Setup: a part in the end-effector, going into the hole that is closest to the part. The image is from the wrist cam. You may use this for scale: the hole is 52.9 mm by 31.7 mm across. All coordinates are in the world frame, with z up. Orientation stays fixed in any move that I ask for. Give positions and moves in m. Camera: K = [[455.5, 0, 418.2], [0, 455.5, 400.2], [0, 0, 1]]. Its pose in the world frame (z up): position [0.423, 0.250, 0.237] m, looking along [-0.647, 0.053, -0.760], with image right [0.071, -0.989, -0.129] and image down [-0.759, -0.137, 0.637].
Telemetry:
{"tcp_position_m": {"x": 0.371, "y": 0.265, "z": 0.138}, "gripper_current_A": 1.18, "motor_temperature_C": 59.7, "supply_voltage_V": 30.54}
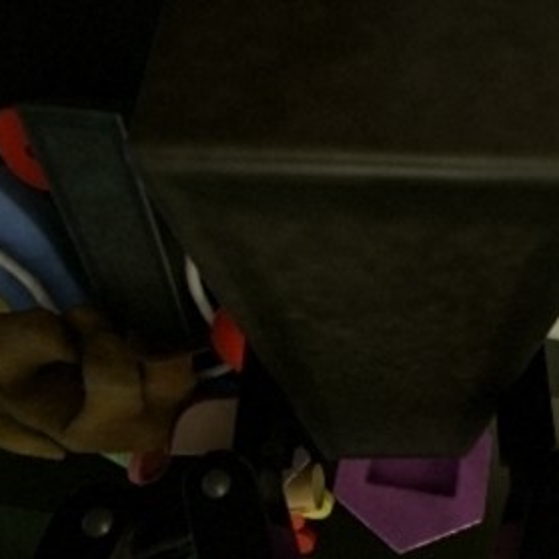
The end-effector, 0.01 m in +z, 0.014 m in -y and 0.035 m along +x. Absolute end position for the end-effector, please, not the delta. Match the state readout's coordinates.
{"x": 0.406, "y": 0.251, "z": 0.148}
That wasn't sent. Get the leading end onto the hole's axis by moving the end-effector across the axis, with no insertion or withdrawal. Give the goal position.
{"x": 0.375, "y": 0.256, "z": 0.129}
